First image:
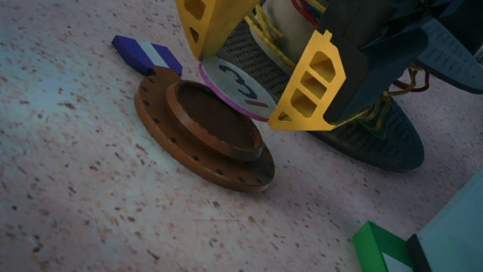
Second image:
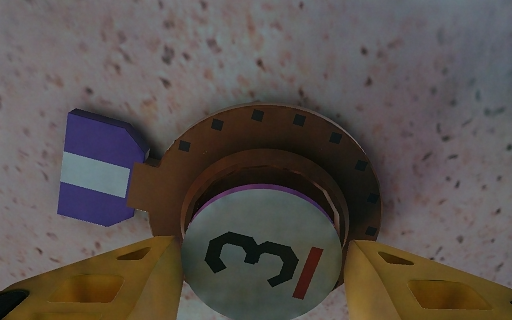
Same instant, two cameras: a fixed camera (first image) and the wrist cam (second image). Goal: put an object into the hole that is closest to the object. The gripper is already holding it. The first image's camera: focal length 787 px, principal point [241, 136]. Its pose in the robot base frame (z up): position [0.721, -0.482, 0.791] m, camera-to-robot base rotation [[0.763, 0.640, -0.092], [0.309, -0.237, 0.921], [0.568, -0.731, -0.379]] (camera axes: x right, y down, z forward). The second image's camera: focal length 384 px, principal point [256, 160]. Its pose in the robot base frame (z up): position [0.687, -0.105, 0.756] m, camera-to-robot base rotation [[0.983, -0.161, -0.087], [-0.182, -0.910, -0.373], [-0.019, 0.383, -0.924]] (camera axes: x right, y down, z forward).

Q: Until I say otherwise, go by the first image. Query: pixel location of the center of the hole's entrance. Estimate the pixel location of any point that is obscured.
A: [219, 115]
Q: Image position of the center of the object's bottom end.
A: [236, 91]
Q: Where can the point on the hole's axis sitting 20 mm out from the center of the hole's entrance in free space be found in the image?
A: [245, 80]
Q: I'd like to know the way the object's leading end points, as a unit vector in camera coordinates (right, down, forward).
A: [-0.57, 0.73, 0.36]
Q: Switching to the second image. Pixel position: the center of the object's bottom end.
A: [261, 253]
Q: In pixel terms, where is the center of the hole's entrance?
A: [264, 233]
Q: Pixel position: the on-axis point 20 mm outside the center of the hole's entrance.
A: [264, 280]
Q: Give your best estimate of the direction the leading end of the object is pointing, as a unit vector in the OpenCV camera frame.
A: [0.02, -0.37, 0.93]
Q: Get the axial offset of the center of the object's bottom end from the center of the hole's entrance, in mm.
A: 12.5 mm
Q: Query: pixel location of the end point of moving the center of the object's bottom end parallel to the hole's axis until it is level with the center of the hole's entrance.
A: [261, 227]
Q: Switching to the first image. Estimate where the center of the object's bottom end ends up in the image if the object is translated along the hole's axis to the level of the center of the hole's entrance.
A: [220, 113]
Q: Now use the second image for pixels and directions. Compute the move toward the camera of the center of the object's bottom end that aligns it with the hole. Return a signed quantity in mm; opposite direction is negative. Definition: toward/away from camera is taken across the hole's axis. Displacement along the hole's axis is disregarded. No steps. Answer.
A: -2.2
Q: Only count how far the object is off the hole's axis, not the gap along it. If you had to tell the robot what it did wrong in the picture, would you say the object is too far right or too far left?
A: I'd say it's too far left.
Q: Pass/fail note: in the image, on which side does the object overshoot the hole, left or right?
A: Left
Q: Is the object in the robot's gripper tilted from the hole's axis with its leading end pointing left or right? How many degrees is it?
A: 0°
